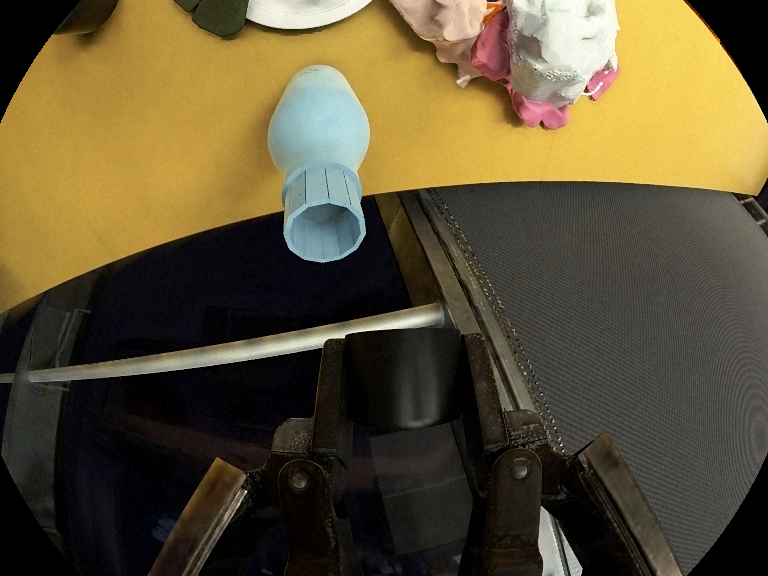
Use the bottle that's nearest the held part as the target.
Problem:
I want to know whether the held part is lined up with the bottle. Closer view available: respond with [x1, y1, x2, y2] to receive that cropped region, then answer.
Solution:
[220, 140, 580, 500]
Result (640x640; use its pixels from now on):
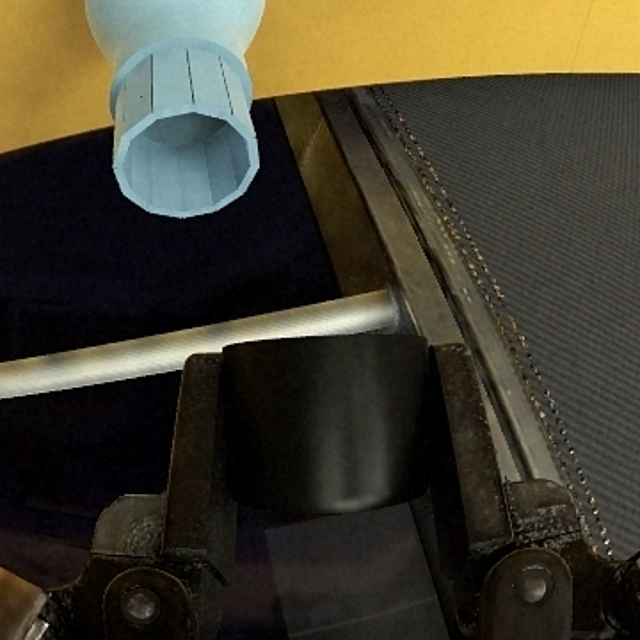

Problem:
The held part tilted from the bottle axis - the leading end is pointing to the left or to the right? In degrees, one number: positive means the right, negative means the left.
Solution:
11

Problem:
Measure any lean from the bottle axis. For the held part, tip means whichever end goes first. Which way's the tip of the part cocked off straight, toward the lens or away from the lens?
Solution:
Toward

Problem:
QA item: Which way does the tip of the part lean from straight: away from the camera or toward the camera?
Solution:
The tip leans 23° toward the camera.

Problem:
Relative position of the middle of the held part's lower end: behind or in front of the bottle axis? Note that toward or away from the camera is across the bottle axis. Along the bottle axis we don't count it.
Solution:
Behind

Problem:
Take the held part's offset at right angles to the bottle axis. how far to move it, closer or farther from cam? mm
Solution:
closer, 12 mm

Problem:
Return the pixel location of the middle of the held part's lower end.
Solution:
(324, 345)

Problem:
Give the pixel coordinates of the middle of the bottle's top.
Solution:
(187, 166)

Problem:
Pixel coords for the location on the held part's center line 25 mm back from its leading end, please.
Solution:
(330, 480)

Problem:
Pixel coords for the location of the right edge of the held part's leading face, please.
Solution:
(423, 340)

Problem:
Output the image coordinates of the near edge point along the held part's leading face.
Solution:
(324, 334)

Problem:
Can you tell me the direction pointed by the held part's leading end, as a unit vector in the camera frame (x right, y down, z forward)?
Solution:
[-0.04, -0.97, 0.24]

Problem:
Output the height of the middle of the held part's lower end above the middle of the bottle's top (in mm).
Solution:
42 mm

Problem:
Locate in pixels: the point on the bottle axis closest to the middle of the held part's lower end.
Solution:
(210, 336)

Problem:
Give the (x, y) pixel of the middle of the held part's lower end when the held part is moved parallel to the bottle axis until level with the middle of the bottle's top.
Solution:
(278, 187)
